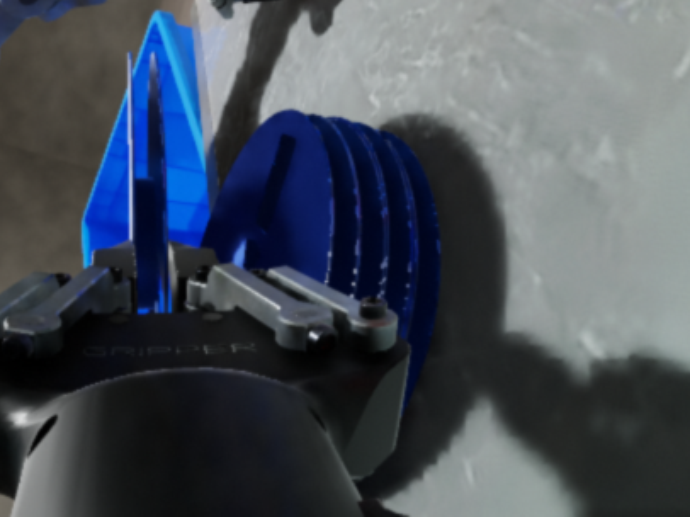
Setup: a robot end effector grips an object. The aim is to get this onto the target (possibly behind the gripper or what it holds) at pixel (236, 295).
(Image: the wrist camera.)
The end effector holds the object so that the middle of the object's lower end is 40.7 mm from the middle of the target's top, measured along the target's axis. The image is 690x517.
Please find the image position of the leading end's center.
(156, 243)

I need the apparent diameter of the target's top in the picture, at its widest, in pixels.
388 px

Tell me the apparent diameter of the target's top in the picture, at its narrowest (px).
135 px

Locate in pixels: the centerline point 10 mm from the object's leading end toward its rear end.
(134, 243)

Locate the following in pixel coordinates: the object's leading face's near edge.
(168, 249)

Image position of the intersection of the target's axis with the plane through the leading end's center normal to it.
(151, 276)

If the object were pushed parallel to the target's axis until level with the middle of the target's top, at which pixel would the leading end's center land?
(237, 262)

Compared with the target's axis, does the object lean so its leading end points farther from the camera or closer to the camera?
Closer

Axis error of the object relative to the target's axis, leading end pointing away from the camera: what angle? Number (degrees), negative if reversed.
-9

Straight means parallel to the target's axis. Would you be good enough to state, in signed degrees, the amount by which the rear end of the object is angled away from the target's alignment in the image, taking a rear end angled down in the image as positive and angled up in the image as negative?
+15°

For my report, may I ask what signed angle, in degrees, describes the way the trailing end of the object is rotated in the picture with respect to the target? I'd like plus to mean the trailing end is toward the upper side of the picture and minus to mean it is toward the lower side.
-15°

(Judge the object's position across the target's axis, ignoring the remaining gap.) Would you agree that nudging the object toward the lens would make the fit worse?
No

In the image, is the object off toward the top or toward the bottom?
Top

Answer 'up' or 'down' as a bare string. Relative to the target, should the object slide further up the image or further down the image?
down
